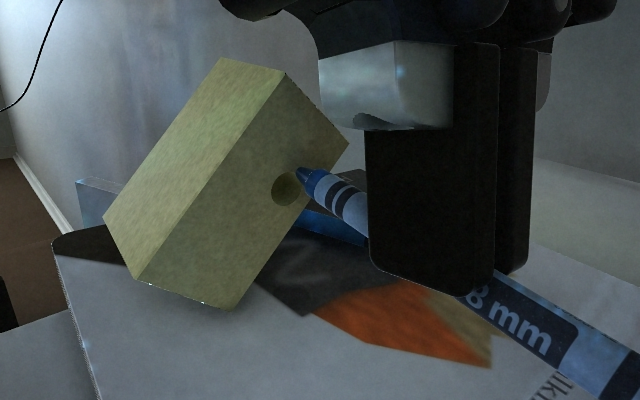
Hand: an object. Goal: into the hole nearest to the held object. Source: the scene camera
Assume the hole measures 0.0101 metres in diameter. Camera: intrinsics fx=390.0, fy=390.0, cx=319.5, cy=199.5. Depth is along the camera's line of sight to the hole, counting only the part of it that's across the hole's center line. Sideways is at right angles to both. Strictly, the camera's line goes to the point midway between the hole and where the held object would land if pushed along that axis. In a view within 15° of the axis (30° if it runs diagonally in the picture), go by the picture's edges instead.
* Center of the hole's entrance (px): [286, 189]
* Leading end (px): [298, 171]
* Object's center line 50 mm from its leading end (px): [450, 268]
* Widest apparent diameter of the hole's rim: 36 px
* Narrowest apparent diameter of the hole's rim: 28 px
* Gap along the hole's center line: 2 mm
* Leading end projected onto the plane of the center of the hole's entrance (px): [295, 169]
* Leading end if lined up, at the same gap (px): [289, 191]

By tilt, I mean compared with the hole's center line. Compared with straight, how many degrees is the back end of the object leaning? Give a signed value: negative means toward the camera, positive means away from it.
+2°

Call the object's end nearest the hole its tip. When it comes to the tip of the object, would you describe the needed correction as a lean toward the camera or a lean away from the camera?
Away

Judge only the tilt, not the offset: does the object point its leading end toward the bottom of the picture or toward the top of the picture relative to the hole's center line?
Up
